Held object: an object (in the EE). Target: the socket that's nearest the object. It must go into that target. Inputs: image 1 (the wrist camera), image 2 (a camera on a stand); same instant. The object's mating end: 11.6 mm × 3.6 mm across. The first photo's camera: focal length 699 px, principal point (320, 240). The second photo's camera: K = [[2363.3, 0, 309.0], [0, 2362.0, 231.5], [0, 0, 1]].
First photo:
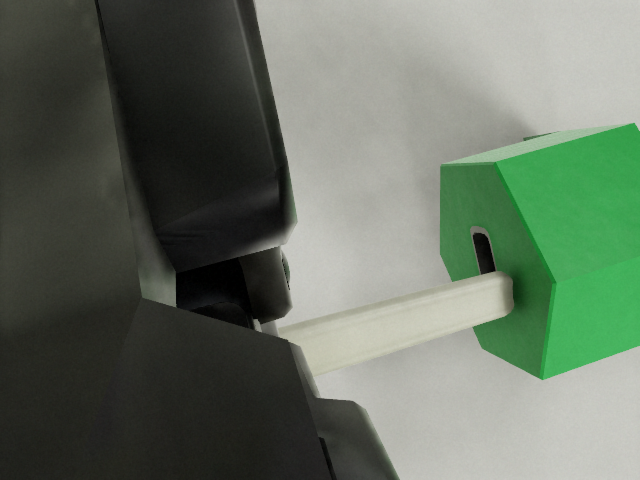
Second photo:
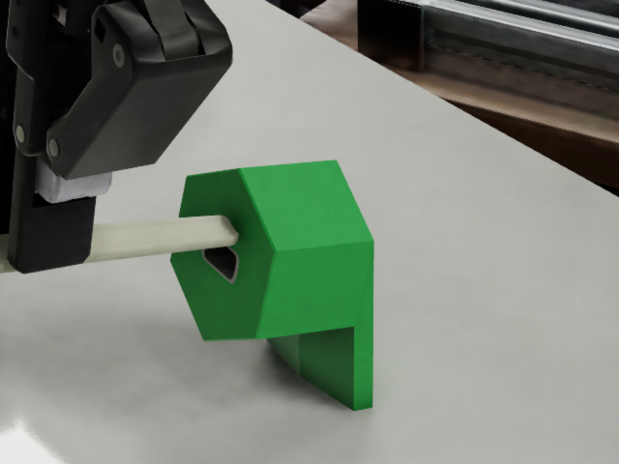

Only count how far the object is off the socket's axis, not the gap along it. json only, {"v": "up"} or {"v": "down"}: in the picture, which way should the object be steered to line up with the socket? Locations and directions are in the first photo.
{"v": "up"}
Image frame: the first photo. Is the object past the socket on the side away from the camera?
No
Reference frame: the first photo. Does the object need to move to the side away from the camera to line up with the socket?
Yes
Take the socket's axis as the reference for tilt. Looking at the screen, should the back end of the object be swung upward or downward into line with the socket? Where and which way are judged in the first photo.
downward
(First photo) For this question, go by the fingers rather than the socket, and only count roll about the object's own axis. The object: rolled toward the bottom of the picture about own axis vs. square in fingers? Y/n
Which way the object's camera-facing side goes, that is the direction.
yes
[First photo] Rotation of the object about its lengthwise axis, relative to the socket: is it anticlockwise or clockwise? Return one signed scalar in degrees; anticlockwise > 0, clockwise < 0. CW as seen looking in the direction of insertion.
-16.1
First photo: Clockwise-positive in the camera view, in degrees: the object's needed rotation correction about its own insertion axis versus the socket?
-16.1°
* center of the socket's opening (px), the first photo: (486, 266)
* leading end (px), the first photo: (510, 291)
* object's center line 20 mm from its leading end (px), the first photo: (426, 315)
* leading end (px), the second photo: (232, 229)
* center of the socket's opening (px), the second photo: (220, 256)
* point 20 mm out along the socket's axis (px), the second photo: (161, 262)
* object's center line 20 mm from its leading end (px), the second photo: (172, 235)
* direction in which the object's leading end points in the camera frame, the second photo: [0.83, -0.08, 0.55]
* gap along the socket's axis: 0.0006 m
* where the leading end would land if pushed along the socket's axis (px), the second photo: (234, 229)
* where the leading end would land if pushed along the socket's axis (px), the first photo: (513, 290)
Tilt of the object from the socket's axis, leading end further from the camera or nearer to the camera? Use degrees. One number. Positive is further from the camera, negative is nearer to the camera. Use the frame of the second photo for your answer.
-1.5
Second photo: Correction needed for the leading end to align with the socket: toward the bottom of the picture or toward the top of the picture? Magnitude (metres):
0.0072 m down
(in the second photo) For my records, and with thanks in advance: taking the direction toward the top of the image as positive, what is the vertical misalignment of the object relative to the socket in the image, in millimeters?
+7.2 mm
